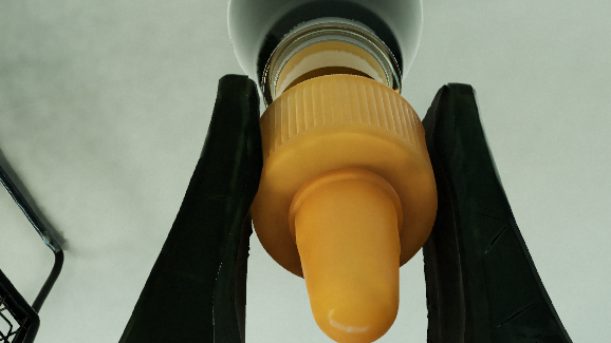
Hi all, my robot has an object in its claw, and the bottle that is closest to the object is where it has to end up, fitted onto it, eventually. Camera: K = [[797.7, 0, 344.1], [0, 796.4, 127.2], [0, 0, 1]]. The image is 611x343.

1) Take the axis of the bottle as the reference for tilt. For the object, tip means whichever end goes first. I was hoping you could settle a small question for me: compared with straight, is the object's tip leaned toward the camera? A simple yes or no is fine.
Yes

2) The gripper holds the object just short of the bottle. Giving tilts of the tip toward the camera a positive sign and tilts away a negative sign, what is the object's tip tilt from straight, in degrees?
+2°

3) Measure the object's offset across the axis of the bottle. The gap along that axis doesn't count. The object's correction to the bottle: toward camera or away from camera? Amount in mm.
Away from camera, 4 mm.
